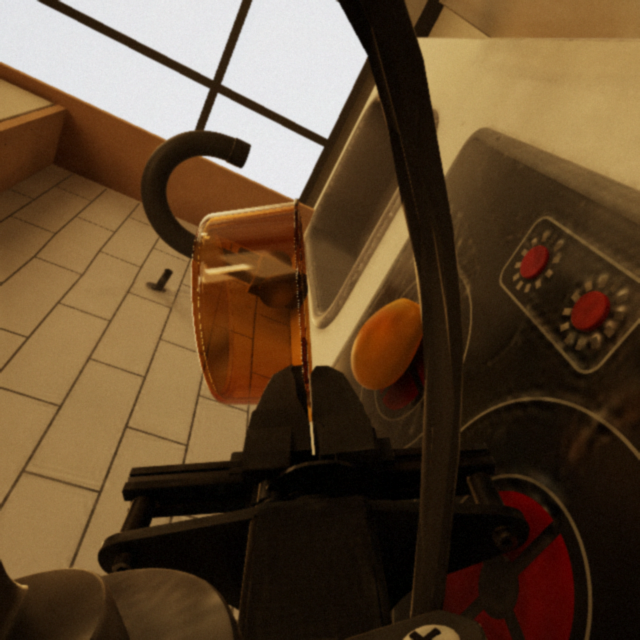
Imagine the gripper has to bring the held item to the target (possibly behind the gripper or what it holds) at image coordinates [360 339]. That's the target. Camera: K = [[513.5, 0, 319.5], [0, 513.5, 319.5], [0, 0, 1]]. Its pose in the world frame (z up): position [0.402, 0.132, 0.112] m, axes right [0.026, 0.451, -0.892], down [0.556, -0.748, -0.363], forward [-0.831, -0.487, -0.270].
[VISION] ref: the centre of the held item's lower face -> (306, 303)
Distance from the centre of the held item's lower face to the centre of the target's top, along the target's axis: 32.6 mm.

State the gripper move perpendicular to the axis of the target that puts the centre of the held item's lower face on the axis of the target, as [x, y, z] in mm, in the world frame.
[-8.4, -11.2, 0.0]
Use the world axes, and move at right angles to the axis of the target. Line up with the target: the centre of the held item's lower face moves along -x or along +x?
-x
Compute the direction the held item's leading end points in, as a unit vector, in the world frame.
[-0.02, 0.50, -0.87]
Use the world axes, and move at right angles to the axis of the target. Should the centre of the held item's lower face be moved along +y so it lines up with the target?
no
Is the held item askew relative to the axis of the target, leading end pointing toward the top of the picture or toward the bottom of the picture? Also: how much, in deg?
26 deg up
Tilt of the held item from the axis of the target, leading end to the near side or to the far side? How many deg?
15 deg to the near side
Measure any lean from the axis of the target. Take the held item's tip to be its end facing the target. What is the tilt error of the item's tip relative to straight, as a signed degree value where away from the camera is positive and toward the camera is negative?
-15°
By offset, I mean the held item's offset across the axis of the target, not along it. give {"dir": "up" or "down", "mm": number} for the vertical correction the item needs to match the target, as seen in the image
{"dir": "down", "mm": 5.5}
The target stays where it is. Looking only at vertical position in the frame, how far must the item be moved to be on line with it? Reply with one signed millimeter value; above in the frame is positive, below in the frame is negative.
-5.5 mm
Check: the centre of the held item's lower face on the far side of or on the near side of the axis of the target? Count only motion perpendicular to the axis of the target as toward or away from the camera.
near side
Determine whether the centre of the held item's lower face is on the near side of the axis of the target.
yes
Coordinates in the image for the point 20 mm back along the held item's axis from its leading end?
(258, 307)
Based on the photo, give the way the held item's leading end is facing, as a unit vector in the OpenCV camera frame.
[1.00, -0.07, 0.00]
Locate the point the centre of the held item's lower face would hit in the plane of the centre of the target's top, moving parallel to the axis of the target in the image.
(374, 331)
